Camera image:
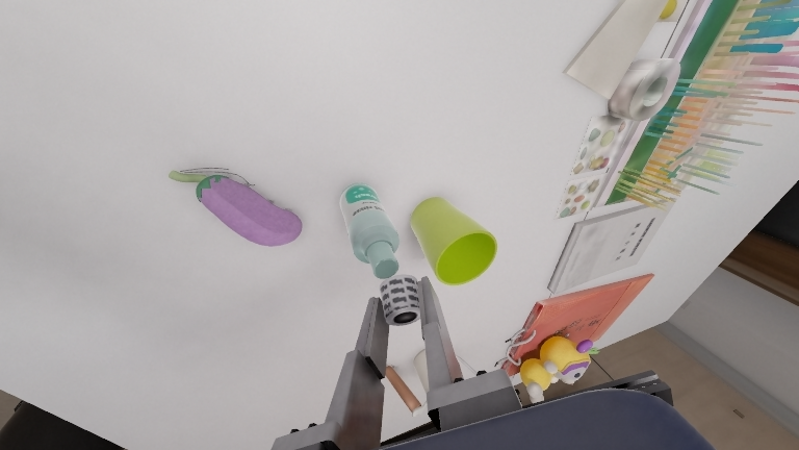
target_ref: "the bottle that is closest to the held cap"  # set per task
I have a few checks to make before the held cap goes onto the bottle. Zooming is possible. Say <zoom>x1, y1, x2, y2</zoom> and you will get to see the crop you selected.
<zoom>320, 220, 430, 330</zoom>
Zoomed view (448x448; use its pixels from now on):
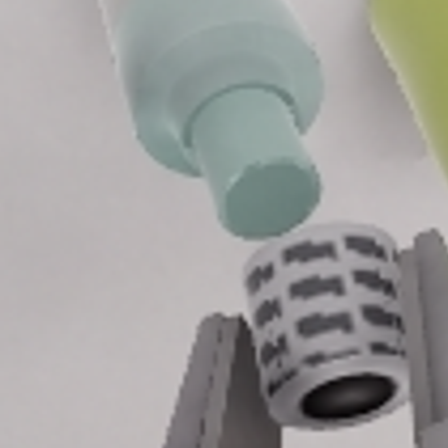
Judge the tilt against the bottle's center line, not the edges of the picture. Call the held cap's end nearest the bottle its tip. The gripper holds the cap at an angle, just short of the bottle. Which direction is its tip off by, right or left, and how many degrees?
Right, 9 degrees
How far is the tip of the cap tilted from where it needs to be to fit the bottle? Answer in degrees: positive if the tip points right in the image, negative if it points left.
+9°
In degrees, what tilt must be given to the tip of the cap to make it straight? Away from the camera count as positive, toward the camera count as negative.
+9°
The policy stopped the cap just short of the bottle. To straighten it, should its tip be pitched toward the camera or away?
Its tip should be pitched away from the camera.
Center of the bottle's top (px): (270, 199)
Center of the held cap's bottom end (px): (320, 268)
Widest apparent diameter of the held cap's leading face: 161 px
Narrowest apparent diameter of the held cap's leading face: 83 px
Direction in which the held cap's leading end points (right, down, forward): [-0.19, -0.70, 0.69]
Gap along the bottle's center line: 17.7 mm
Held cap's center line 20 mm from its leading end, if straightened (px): (360, 360)
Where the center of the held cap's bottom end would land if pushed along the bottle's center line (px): (290, 199)
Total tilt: 13°
